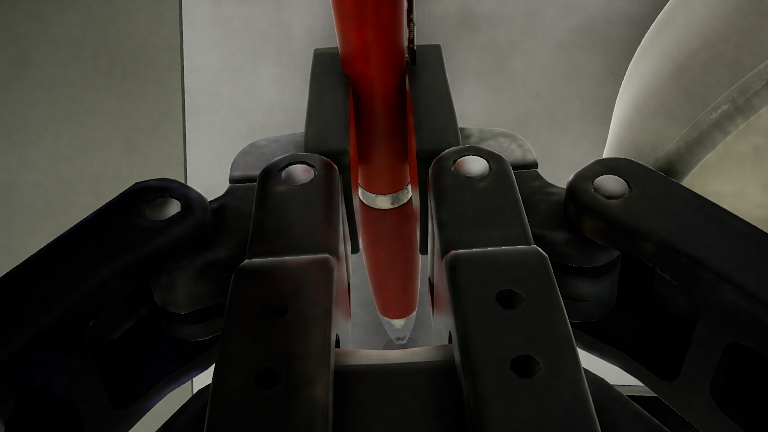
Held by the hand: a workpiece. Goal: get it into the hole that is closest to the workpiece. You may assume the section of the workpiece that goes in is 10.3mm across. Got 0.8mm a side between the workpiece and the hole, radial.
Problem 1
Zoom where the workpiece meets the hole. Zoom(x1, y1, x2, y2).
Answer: zoom(310, 200, 520, 410)
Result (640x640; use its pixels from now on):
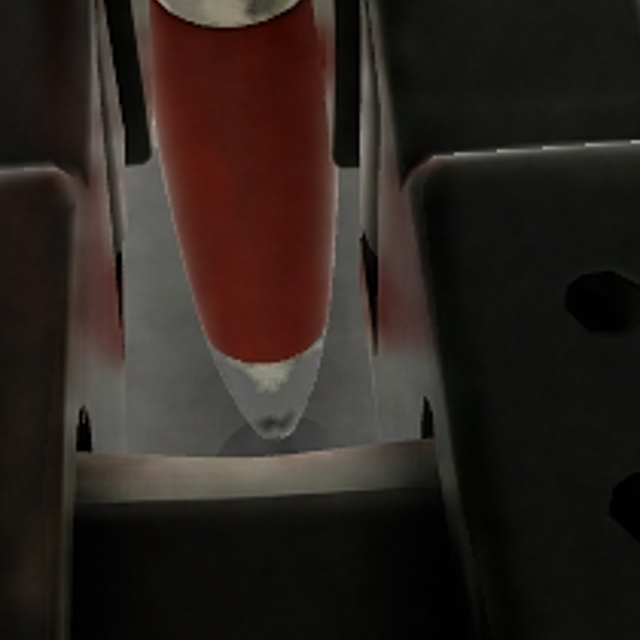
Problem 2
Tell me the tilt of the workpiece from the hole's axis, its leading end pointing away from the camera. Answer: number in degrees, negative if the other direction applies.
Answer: -6
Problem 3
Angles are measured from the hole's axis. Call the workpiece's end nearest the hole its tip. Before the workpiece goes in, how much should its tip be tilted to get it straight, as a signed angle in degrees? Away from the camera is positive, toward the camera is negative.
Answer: +6°
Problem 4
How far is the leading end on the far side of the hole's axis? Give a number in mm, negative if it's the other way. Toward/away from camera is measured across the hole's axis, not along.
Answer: 0
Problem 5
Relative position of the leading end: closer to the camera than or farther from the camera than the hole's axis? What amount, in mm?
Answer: 0 mm
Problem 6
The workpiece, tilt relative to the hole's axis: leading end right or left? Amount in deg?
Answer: Left, 1°
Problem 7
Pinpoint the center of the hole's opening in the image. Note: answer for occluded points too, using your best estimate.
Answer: (281, 475)
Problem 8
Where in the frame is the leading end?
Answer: (275, 426)
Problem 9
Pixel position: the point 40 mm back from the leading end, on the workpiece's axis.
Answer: (242, 89)
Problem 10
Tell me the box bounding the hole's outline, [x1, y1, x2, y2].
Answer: [211, 414, 350, 538]
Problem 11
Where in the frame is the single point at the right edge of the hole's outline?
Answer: (350, 466)
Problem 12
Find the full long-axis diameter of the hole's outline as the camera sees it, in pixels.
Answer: 139 px
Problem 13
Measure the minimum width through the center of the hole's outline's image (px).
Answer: 122 px
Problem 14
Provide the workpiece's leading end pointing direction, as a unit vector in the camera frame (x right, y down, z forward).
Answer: [0.07, 0.72, 0.69]
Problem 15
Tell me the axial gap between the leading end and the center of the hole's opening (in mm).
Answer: 8 mm
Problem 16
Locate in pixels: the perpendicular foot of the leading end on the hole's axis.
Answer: (275, 430)
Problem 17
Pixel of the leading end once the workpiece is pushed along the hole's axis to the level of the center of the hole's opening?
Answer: (281, 471)
